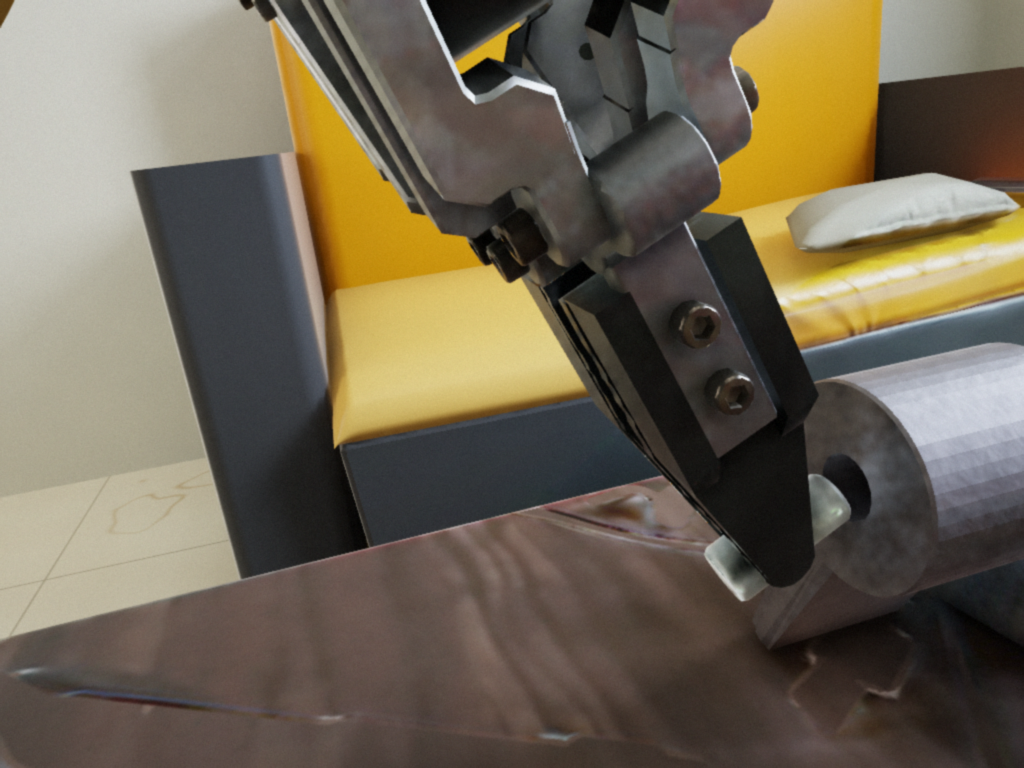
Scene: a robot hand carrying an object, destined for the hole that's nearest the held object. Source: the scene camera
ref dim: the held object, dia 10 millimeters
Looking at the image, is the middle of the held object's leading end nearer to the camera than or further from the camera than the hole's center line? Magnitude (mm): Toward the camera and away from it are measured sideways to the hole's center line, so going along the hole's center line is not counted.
0.5 mm nearer
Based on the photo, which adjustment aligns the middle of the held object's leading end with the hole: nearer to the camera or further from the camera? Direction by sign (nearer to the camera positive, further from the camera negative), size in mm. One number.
-0.5
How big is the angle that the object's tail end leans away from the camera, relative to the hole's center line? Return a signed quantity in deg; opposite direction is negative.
17
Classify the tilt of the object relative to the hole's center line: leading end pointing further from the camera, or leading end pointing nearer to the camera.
nearer
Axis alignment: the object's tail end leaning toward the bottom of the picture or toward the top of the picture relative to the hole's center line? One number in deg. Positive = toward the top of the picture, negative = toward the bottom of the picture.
-22
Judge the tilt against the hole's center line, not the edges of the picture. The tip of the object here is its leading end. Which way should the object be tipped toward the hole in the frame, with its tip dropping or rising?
dropping
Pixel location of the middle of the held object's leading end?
(833, 493)
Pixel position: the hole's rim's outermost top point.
(833, 453)
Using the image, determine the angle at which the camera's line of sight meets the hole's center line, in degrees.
55
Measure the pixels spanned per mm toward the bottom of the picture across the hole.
6.4
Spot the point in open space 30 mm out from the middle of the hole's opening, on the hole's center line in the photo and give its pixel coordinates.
(678, 531)
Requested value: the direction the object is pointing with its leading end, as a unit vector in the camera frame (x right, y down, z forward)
[0.80, -0.59, 0.03]
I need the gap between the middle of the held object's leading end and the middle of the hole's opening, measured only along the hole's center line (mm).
2.9
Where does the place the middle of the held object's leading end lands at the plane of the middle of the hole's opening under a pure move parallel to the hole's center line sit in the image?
(848, 489)
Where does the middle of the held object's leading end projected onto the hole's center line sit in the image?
(830, 491)
